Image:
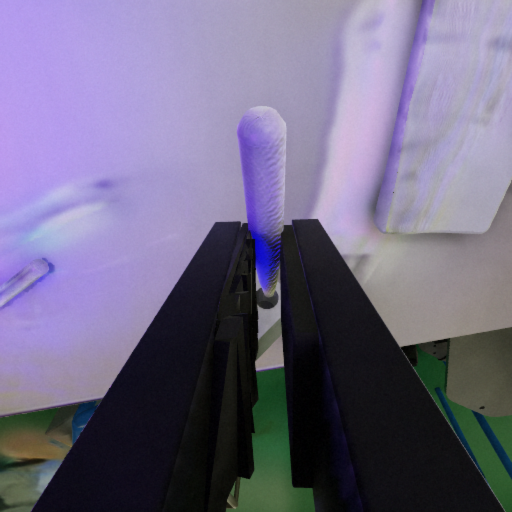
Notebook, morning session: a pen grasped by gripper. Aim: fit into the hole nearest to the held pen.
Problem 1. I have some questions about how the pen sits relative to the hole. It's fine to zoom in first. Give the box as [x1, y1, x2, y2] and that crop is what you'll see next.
[210, 210, 340, 340]
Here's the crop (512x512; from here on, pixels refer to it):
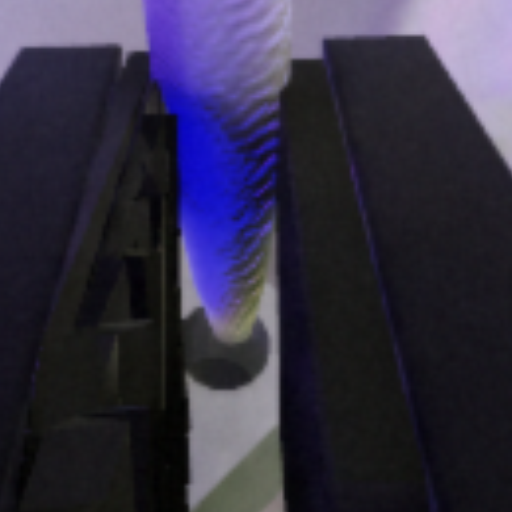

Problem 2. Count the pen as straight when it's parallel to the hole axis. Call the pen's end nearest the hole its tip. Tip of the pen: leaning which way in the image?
Right

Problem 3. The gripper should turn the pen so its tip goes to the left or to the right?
So the tip goes to the left.

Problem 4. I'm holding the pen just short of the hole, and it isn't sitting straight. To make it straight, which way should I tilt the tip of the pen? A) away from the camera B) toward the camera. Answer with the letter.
A

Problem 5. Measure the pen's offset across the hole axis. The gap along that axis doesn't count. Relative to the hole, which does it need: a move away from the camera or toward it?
away

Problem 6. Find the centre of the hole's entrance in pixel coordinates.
(223, 345)

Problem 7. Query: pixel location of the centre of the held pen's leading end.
(232, 328)

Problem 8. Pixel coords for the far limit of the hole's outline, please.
(229, 301)

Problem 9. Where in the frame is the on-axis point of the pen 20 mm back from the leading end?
(227, 200)

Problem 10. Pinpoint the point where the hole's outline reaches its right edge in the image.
(270, 352)

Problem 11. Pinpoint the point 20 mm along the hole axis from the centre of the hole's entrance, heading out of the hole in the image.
(235, 257)

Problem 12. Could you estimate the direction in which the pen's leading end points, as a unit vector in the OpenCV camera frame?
[0.05, 0.54, 0.84]

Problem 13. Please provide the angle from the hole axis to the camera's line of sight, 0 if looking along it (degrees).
21

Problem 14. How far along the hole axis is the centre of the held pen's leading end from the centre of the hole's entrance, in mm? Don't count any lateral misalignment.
17 mm

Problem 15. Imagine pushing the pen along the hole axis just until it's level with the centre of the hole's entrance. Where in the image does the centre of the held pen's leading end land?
(221, 394)

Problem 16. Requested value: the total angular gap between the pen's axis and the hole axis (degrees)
6
